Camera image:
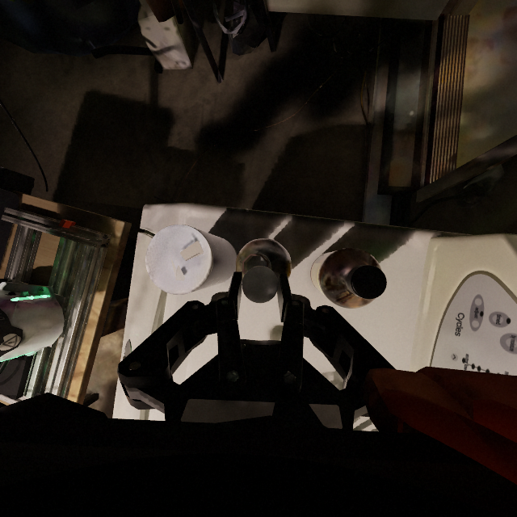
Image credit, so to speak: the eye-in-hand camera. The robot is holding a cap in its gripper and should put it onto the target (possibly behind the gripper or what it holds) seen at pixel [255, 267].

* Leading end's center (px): (259, 282)
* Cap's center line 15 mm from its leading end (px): (260, 284)
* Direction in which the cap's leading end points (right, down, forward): [-0.03, 0.02, 1.00]
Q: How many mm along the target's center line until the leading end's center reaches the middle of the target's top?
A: Can't tell exactly from nearly end-on: about 0 to 22 mm. A look from the side would help.
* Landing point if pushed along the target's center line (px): (260, 282)
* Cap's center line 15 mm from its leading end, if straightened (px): (257, 284)
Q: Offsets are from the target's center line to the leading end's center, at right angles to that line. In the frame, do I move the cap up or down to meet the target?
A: up
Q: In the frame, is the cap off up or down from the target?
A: down
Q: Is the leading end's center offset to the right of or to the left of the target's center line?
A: Right
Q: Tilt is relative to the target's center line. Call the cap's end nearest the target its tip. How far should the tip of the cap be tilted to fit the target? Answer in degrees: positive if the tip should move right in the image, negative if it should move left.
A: +9.1°
